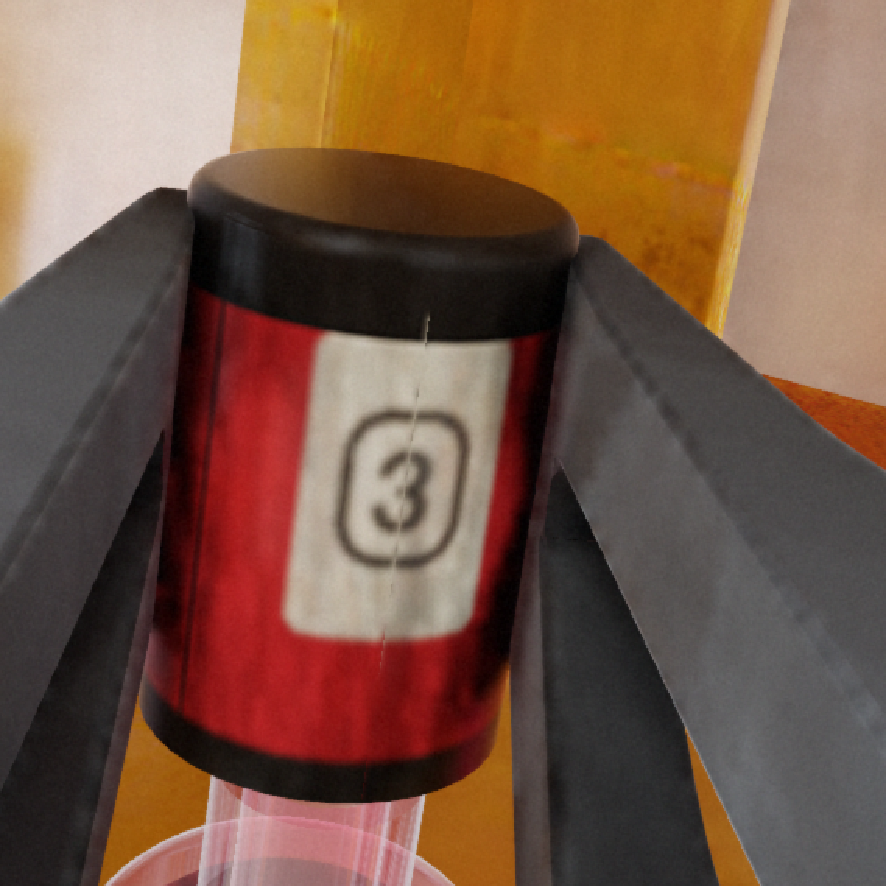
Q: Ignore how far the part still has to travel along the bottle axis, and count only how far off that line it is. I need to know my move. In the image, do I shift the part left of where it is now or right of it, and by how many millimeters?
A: Right of it, 1 mm
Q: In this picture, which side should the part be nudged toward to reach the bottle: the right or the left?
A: It should be nudged toward the right.
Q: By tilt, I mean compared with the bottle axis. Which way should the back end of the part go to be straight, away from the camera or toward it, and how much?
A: Toward the camera, 4 degrees.
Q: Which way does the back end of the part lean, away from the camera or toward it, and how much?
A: Away from the camera, 4 degrees.
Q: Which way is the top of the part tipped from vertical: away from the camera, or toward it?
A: away
